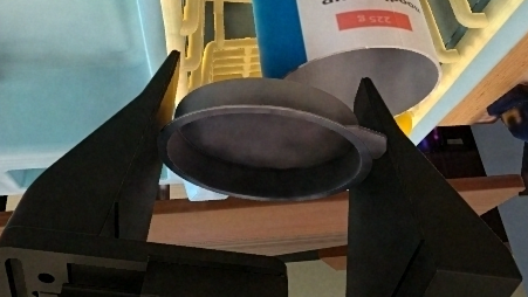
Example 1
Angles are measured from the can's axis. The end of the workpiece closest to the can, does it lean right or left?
It leans right.
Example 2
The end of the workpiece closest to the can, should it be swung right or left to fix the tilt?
It should be swung left.
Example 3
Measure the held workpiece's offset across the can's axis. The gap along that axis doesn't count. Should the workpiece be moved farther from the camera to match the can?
Yes
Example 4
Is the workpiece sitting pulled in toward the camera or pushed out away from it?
Pulled in toward the camera, 14 mm.
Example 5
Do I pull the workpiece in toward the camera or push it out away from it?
Push it out away from the camera, 14 mm.
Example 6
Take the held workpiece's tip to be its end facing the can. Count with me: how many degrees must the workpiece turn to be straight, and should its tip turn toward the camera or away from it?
6 degrees, toward the camera.
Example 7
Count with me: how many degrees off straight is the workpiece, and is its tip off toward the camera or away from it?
6 degrees, away from the camera.
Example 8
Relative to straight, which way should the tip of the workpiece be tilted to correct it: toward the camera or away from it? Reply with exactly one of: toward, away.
toward
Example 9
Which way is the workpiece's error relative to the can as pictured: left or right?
Left
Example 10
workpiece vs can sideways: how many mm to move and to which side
30 mm, right
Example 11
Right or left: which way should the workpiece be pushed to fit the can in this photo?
It should be pushed to the right.
